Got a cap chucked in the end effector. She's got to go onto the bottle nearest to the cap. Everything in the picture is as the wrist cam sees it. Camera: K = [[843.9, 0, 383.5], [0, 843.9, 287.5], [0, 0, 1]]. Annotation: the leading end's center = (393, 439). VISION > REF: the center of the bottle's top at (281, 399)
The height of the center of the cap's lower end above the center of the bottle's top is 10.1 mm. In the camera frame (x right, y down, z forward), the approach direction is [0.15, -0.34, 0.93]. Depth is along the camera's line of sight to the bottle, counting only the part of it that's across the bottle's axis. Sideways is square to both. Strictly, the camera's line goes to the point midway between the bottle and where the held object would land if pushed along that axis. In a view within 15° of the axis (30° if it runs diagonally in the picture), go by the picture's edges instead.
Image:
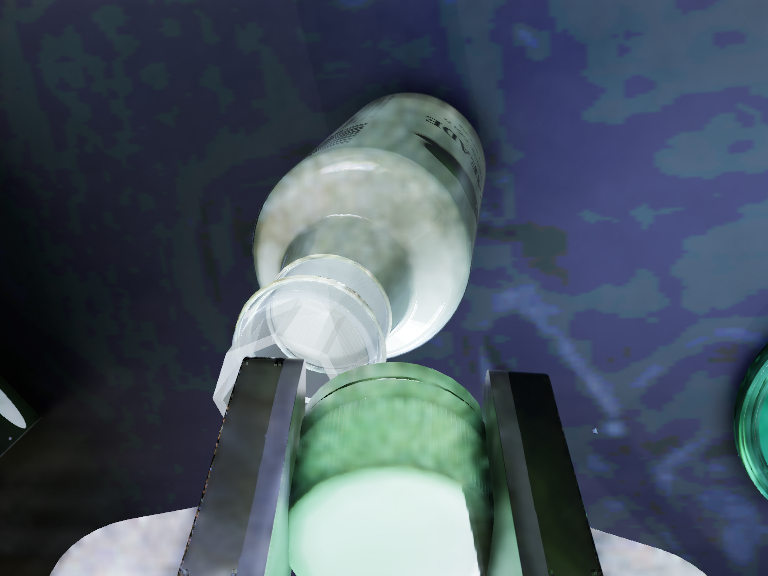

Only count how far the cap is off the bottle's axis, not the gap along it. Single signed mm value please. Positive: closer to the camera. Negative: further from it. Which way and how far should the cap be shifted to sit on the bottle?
-7.2

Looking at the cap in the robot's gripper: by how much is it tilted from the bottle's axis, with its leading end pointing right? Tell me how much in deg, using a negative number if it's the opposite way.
-9

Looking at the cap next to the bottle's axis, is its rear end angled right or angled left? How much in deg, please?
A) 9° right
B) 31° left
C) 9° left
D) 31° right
A

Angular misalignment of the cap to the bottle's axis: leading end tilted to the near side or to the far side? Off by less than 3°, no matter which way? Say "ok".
near side
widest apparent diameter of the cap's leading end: 190 px
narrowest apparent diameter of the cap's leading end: 148 px
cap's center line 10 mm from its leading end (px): (391, 493)
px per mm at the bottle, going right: 6.9
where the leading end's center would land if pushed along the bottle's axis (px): (403, 403)
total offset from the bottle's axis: 17.9 mm
